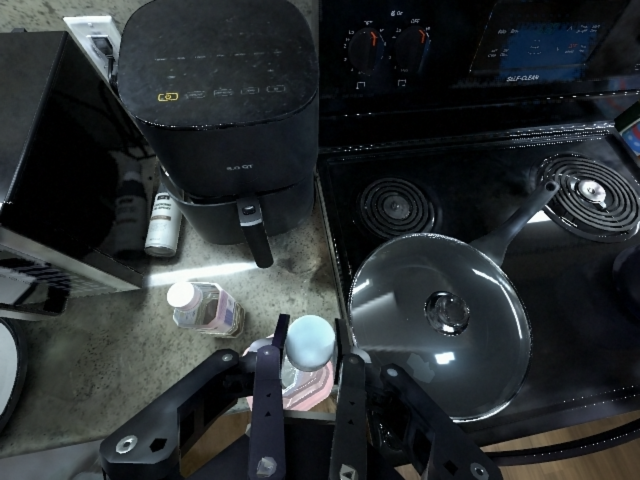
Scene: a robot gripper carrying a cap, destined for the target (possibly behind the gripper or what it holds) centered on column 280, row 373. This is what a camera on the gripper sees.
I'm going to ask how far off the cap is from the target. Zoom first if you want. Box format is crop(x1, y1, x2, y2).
crop(230, 260, 400, 430)
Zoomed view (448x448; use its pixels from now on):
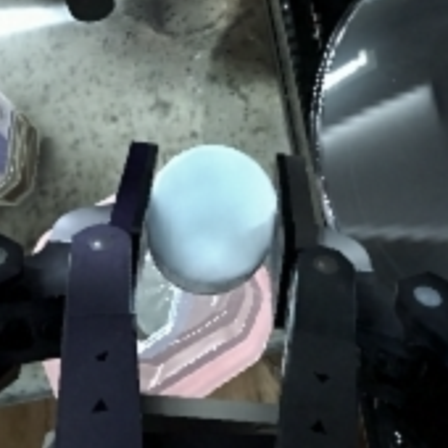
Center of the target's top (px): (133, 300)
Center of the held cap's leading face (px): (209, 226)
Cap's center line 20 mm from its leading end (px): (212, 214)
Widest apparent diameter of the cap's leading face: 133 px
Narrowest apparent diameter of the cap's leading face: 125 px
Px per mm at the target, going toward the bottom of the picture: 3.9
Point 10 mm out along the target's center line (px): (130, 301)
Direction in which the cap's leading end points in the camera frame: [-0.07, 0.48, 0.88]
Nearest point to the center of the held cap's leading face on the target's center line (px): (121, 305)
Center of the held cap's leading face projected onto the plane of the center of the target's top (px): (208, 232)

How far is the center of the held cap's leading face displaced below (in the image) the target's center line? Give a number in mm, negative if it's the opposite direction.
-18

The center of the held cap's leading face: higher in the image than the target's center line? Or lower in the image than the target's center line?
Higher
